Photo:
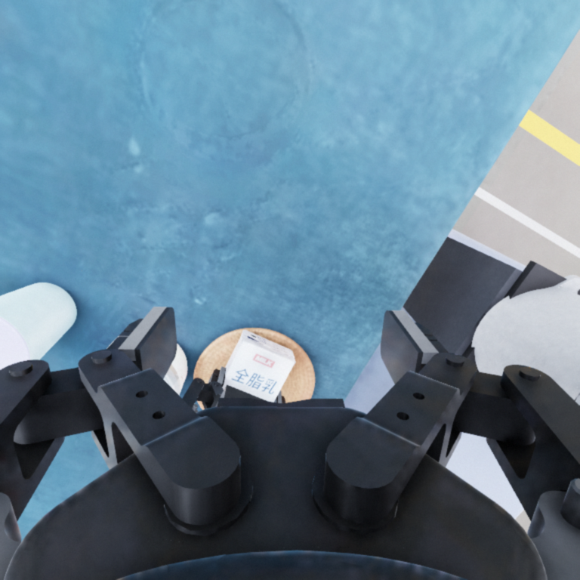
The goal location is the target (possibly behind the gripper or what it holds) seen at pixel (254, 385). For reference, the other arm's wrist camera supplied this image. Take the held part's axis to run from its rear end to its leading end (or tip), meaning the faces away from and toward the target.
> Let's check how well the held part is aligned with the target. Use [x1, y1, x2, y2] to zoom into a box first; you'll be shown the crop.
[150, 280, 370, 500]
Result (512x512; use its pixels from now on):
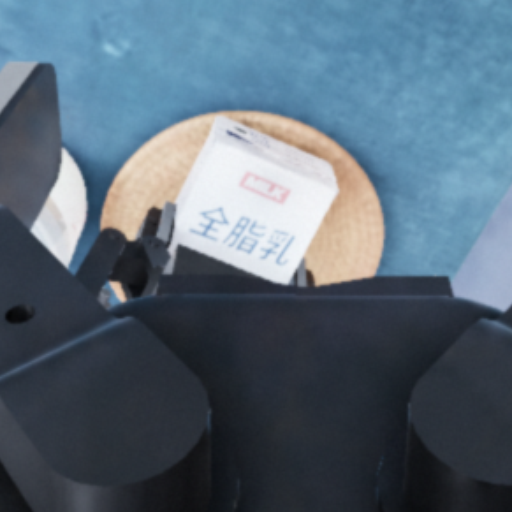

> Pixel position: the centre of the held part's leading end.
[230, 225]

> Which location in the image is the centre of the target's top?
[241, 245]

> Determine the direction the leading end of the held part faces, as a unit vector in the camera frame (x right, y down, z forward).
[-0.10, -0.22, 0.97]

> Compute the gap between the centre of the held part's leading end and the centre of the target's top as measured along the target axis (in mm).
9 mm

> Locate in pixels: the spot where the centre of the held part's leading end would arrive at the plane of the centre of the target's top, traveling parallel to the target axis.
[231, 215]

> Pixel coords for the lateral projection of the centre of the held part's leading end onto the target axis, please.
[240, 255]

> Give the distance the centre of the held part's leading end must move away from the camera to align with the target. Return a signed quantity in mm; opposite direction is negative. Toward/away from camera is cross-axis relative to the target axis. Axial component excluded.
18

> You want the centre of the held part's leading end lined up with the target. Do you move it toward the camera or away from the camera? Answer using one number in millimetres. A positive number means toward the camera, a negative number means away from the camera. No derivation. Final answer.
-18

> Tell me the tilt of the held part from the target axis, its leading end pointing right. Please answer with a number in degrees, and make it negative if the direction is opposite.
-2.7

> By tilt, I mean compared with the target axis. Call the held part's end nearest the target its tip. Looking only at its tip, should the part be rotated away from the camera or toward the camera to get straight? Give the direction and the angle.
Toward the camera, 7.8°

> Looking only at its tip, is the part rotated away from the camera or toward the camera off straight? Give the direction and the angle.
Away from the camera, 7.8°
